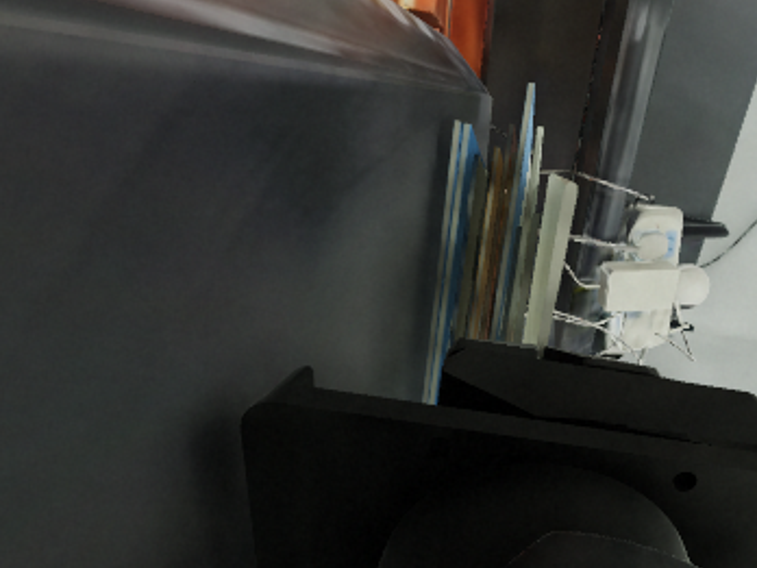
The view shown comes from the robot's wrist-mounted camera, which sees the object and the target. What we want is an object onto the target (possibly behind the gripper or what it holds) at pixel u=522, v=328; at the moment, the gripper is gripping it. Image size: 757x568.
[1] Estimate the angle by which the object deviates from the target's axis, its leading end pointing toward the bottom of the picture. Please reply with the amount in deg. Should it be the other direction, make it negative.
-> 0

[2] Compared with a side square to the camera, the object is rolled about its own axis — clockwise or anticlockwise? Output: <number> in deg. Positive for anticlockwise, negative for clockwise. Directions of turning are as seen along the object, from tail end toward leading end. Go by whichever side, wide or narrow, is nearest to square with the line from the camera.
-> 16

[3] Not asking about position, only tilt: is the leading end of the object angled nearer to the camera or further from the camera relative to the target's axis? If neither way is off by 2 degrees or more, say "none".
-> none

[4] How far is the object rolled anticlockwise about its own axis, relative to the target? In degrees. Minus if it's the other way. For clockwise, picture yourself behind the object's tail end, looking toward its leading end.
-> 17
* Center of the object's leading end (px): (533, 300)
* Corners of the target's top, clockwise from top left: (543, 212), (505, 452), (512, 390), (533, 255)
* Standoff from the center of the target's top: 3.8 mm
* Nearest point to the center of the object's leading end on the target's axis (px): (529, 329)
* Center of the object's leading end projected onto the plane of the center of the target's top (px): (527, 299)
